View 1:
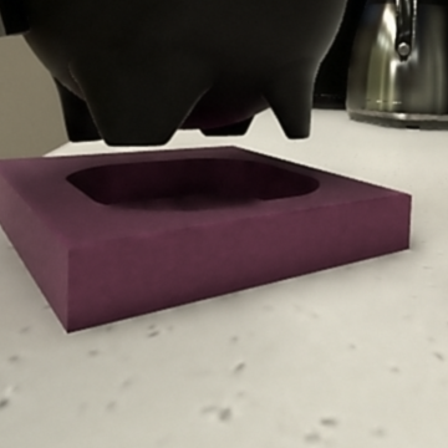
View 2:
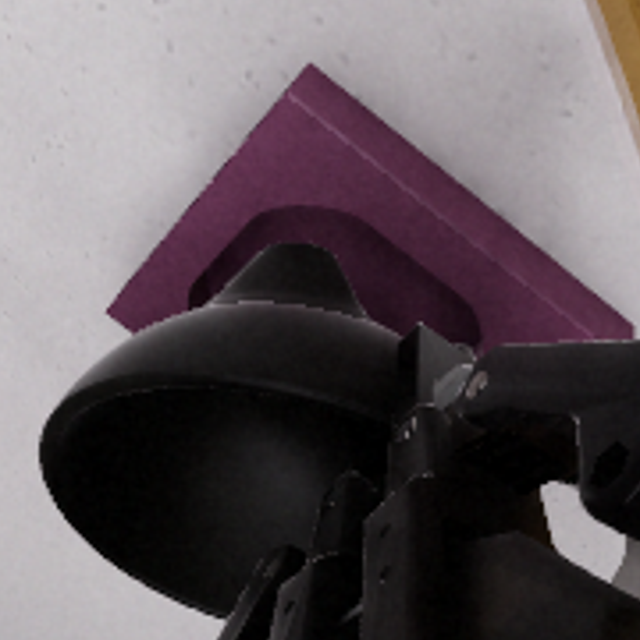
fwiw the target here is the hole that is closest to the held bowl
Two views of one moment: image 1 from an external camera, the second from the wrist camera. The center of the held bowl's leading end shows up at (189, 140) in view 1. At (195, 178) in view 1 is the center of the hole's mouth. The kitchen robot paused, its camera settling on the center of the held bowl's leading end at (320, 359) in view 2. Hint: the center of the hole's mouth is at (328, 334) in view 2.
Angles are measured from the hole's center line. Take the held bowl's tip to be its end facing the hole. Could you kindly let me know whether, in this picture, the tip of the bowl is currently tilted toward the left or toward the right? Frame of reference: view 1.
The tip is tilted toward the right.

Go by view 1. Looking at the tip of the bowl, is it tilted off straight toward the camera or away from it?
Toward

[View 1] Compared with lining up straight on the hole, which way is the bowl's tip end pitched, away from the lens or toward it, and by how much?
Toward the lens, 6°

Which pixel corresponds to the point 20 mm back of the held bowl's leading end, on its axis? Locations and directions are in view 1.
(188, 86)

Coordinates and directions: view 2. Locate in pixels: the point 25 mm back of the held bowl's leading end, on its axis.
(302, 424)

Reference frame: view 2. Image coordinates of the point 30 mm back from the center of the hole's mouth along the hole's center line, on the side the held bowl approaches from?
(300, 401)

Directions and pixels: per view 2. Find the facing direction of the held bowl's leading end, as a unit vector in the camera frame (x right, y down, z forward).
[0.17, -0.50, 0.85]

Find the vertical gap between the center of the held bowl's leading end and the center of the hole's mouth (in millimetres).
14.7 mm

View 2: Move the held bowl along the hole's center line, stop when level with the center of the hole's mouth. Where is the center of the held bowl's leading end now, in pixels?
(333, 327)

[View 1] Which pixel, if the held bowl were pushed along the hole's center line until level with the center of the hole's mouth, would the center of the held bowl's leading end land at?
(188, 179)
